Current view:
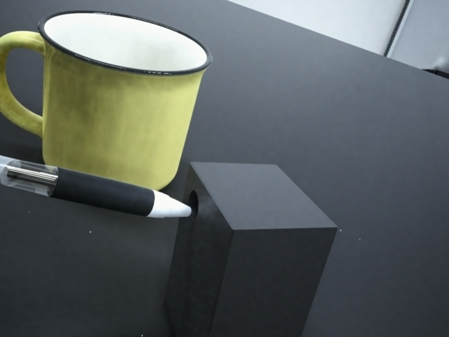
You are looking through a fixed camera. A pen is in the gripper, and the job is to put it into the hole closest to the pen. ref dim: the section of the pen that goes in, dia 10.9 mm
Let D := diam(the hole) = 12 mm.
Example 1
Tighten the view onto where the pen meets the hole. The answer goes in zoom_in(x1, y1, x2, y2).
zoom_in(90, 140, 220, 270)
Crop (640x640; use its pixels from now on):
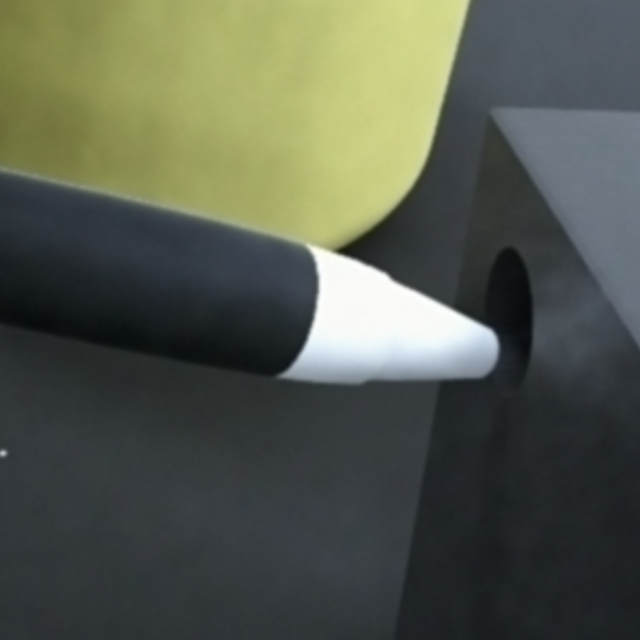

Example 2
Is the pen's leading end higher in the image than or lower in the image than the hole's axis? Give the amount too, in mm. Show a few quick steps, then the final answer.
Leading end at (487, 354), hole at (508, 321)
Gap along the axis ≈ 1.5 mm
Pushed straight in, it lands at (505, 354)
Its miss has a component of 32.5 px down in the image
Scale that way ≈ 12.48 px/mm
Offset = 32.5 / 12.48 = 2.6 mm
So: Lower, 2.6 mm

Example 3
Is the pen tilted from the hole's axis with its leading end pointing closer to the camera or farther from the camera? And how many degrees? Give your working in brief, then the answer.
If it were straight, the pen would be seen about 71° from end-on
It's seen about 59° from end-on
Its tail end leans 71 - 59 = 12° closer to the camera, so its leading end points farther from the camera
So: Farther, 12°

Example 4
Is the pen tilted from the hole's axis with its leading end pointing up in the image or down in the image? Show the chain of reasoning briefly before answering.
Leading end at (487, 354)
30 mm back along its center line: (143, 277)
If it were straight, that would be at (109, 357)
The difference has a component of 78.8 px up in the image
At about 13.52 px/mm, that's 78.8 / 13.52 = 5.8 mm
Its tail end leans asin(5.8 / 30) = 11° that way, so its leading end points down in the image
So: Down

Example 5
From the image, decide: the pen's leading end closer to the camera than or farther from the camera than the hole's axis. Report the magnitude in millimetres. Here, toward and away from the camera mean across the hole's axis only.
Farther, 0.7 mm

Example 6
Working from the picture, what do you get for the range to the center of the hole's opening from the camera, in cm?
18.7 cm

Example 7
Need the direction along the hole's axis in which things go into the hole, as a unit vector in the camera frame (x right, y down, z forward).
[0.92, 0.03, 0.39]

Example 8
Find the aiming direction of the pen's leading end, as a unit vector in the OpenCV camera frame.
[0.80, 0.24, 0.56]

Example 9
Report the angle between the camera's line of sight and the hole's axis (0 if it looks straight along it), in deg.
71°

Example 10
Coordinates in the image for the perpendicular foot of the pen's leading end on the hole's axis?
(489, 321)

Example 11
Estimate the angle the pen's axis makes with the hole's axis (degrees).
17°
